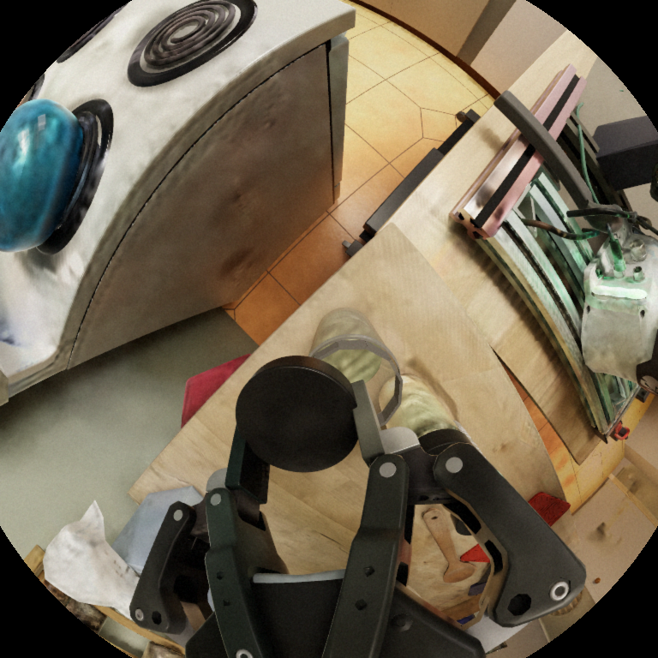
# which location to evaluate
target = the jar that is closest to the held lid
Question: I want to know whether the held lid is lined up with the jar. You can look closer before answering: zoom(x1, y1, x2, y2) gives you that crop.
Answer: zoom(70, 200, 410, 540)
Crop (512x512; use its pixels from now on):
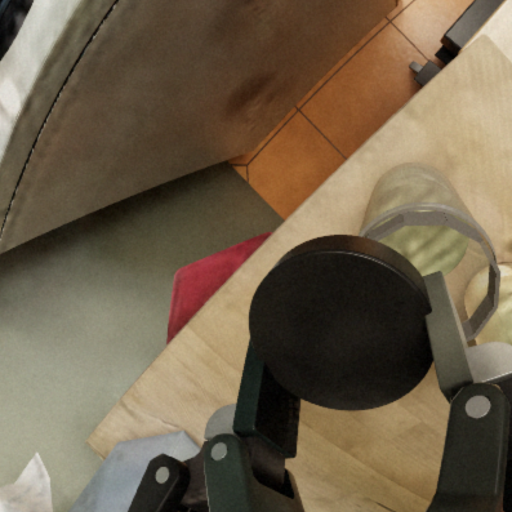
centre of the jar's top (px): (425, 293)
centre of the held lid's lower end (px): (346, 318)
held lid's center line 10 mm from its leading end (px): (341, 336)
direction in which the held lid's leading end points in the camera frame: [0.04, -0.20, 0.98]
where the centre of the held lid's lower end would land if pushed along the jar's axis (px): (347, 313)
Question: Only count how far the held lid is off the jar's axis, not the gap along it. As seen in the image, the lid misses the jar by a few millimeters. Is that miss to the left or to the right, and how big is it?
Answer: To the left, 21.9 mm
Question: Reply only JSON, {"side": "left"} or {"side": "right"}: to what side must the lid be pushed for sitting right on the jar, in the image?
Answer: {"side": "right"}
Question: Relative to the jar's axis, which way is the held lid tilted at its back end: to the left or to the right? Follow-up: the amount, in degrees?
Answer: left, 1 degree
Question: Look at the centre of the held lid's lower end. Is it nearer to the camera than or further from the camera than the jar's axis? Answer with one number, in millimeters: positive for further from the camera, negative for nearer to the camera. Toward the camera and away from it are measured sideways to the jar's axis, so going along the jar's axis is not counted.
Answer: 8.6
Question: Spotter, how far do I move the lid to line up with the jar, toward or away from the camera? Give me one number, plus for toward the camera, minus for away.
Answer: +8.6 mm
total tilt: 2 degrees
